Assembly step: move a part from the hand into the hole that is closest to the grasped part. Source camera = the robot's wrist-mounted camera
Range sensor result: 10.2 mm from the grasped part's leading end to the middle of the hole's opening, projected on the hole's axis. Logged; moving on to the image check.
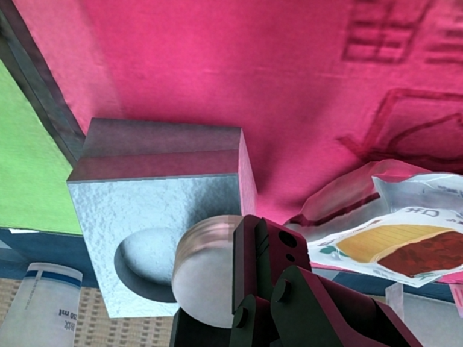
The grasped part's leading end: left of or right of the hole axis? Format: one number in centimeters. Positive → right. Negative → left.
2.45
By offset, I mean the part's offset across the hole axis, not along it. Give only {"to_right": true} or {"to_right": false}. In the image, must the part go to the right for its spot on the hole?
{"to_right": false}
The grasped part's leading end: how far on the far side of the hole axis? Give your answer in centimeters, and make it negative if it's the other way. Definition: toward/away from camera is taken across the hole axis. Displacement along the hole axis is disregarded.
-1.82
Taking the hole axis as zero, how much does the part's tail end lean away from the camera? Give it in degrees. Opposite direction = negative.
-1
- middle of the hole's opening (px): (165, 267)
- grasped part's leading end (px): (230, 258)
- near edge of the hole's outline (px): (168, 227)
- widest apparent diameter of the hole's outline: 104 px
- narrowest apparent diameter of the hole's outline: 75 px
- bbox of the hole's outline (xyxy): [114, 226, 217, 303]
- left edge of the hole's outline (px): (113, 261)
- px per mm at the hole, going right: 2.5
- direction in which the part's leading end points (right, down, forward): [0.03, -0.53, 0.85]
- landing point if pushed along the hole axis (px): (231, 240)
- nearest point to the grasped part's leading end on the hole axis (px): (161, 285)
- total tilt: 1°
